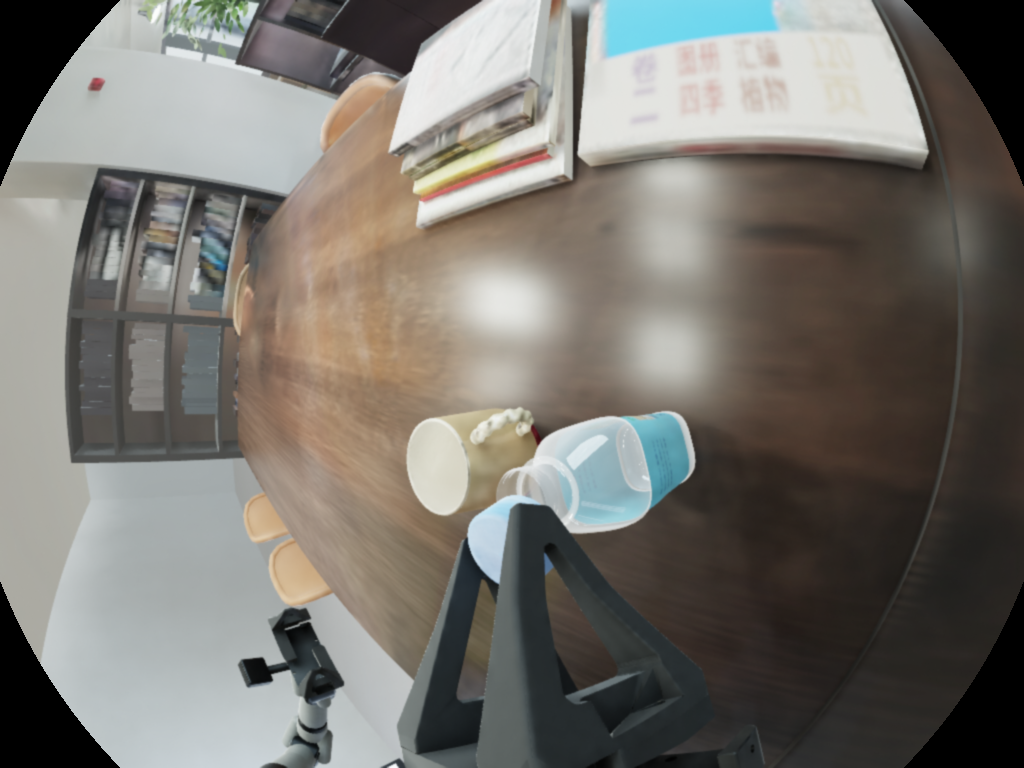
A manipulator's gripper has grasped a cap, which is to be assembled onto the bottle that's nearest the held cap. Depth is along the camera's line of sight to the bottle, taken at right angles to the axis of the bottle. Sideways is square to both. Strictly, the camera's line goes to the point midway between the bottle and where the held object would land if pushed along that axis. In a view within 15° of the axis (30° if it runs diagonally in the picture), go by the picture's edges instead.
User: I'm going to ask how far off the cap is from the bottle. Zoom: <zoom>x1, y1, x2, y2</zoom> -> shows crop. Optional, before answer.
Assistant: <zoom>480, 420, 680, 620</zoom>
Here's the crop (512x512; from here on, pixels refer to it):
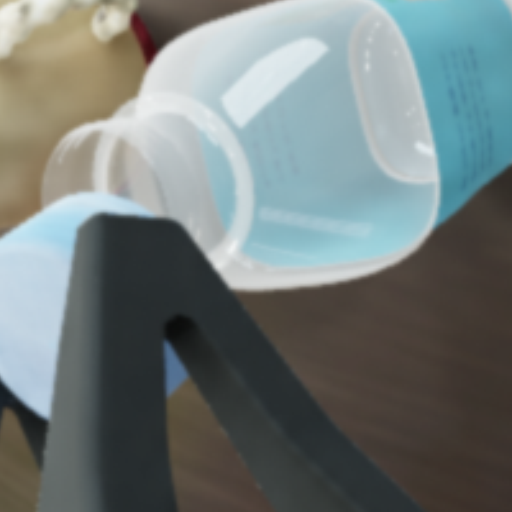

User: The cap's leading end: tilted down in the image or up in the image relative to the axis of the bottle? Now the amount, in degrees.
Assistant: Up, 12°

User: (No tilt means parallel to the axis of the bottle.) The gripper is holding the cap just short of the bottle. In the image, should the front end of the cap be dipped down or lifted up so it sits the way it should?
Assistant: down

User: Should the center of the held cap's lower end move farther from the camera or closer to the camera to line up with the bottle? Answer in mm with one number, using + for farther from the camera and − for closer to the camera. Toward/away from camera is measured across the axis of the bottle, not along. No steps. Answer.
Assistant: +6

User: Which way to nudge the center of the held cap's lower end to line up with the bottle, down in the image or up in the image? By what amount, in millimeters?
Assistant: Up, 12 mm

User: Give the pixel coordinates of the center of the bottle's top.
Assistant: [104, 210]

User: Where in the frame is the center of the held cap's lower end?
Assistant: [121, 289]

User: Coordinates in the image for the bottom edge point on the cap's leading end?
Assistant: [174, 378]

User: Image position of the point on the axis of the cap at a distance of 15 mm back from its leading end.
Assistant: [55, 342]

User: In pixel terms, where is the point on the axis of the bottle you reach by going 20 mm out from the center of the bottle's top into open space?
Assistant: [9, 241]

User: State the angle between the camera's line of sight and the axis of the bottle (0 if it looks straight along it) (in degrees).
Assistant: 43°

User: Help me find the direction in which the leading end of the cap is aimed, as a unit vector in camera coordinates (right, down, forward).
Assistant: [0.59, -0.18, 0.79]

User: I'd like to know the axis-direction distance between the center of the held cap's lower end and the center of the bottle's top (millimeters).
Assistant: 9 mm

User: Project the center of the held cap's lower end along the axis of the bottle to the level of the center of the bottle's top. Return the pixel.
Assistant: [161, 271]
